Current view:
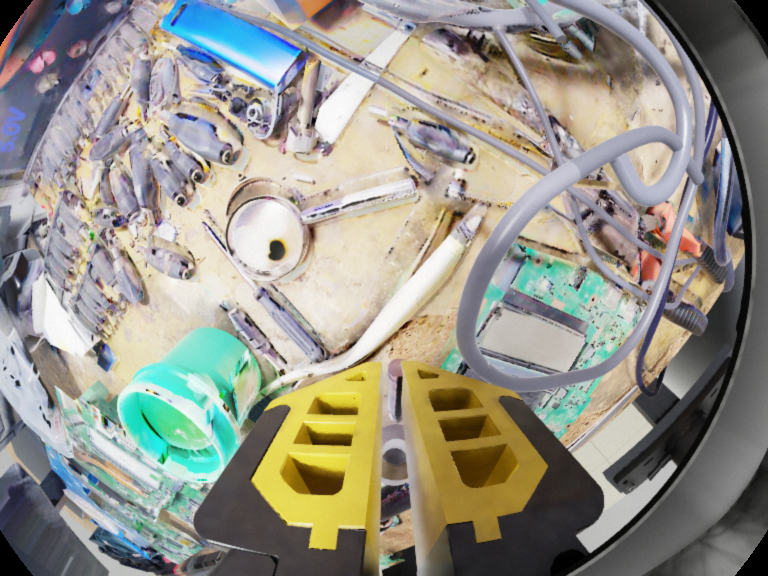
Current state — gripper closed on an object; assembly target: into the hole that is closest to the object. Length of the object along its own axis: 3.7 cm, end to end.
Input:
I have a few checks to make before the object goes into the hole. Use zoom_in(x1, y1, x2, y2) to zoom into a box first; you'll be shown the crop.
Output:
zoom_in(340, 340, 460, 460)
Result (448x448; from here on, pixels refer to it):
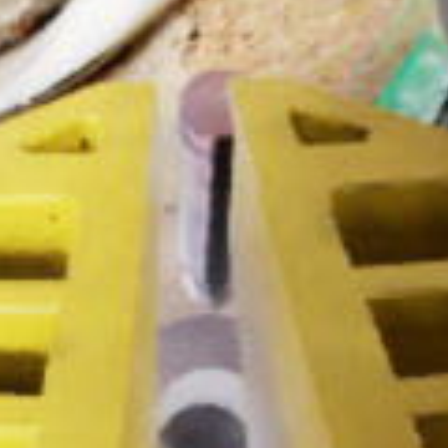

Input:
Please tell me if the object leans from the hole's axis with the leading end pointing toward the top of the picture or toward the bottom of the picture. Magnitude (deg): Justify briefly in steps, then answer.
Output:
Leading end at (213, 305)
30 mm back along its center line: (219, 148)
If it were straight, that would be at (226, 206)
The difference has a component of 59.5 px toward the top of the picture
At about 11.18 px/mm, that's 59.5 / 11.18 = 5.3 mm
Its rear end leans asin(5.3 / 30) = 10° that way, so its leading end points toward the bottom of the picture
Answer: 10° down

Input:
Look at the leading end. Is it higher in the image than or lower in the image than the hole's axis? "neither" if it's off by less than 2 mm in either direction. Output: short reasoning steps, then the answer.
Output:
Leading end at (213, 305), hole at (209, 417)
Gap along the axis ≈ 15.4 mm
Pushed straight in, it lands at (208, 340)
Its miss has a component of 76.9 px toward the top of the picture
Scale that way ≈ 8.27 px/mm
Offset = 76.9 / 8.27 = 9.3 mm
Answer: higher

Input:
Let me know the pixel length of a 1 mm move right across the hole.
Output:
8.9

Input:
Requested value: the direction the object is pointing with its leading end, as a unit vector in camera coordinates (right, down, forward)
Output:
[0.01, 0.77, 0.64]
